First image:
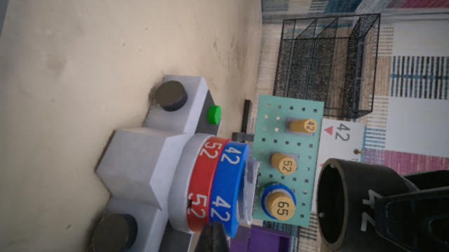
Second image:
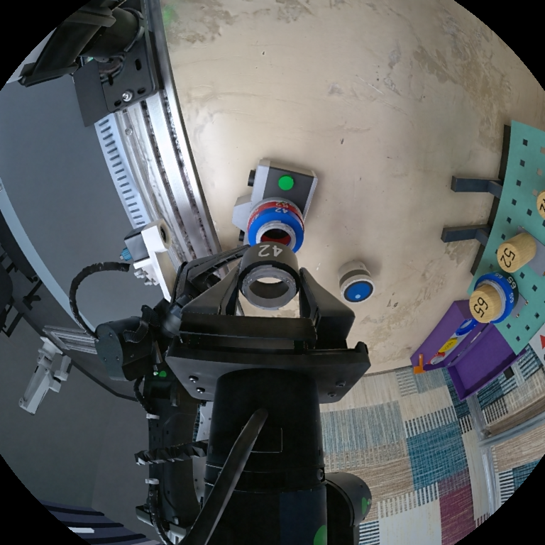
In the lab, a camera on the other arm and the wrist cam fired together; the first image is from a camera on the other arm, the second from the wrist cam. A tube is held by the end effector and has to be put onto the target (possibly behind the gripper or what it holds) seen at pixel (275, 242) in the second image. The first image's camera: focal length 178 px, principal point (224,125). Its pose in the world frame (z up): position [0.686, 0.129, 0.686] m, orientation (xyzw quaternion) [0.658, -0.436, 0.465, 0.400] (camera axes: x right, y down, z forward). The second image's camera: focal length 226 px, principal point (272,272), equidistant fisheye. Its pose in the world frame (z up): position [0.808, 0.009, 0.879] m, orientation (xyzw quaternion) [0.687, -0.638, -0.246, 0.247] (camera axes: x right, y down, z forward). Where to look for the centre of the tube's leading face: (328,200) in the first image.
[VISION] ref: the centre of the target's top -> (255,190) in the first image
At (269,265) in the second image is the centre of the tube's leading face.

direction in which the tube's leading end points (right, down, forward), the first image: [-0.97, -0.12, 0.23]
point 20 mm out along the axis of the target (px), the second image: (275,253)
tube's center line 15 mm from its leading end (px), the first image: (357,206)
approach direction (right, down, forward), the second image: [0.02, -0.65, 0.76]
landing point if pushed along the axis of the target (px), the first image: (255,186)
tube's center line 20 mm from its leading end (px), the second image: (269,280)
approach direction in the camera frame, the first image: [-0.96, -0.12, 0.25]
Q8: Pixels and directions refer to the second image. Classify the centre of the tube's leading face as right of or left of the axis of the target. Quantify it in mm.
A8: 5 mm left
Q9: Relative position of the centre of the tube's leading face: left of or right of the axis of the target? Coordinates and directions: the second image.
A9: left
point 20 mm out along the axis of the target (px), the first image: (287,197)
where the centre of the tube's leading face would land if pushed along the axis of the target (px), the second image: (270,239)
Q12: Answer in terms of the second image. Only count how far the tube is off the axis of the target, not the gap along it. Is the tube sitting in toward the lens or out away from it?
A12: in
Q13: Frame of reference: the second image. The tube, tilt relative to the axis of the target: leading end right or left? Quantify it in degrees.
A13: 1° left
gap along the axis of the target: 42 mm
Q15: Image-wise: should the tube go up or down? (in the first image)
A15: Down
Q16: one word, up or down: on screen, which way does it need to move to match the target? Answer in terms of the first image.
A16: down
